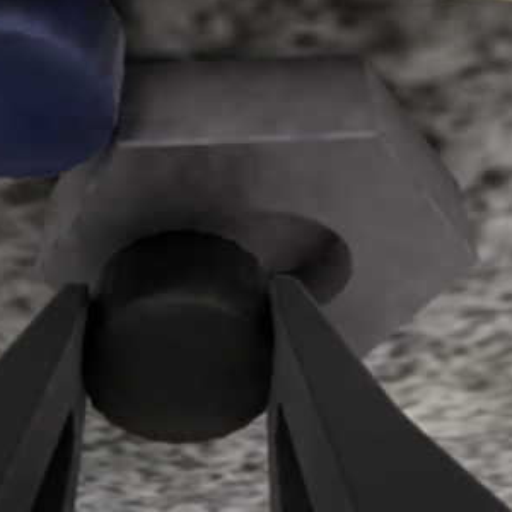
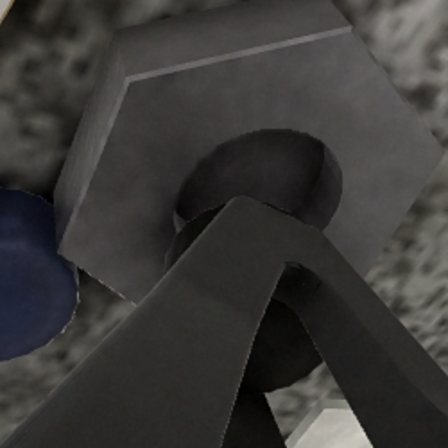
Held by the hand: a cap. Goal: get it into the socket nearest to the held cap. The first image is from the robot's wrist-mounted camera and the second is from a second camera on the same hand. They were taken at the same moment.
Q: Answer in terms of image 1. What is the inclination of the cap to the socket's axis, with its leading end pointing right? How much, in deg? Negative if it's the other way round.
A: -1
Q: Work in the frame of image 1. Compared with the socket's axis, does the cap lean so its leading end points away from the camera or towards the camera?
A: away
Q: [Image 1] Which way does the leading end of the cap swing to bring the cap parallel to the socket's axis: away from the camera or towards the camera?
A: towards
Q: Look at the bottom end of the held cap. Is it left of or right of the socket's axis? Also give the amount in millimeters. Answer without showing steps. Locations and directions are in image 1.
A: 9.7 mm left
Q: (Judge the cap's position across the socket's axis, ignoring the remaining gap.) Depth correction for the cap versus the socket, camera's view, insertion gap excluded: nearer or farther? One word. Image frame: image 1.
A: nearer
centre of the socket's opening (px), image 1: [253, 270]
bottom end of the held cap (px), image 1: [182, 299]
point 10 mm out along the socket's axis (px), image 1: [256, 338]
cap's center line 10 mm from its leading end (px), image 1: [180, 357]
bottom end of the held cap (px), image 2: [245, 268]
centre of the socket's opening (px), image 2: [260, 202]
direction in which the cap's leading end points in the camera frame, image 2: [0.00, -0.41, 0.91]
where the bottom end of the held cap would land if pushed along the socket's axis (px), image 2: [239, 251]
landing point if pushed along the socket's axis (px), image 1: [183, 276]
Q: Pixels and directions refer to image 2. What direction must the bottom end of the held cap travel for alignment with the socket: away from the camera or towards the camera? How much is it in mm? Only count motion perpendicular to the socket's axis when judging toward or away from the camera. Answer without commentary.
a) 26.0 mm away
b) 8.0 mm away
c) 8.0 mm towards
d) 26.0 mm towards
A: c
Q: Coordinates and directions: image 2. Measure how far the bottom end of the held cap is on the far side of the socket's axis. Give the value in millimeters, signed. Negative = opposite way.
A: +8.0
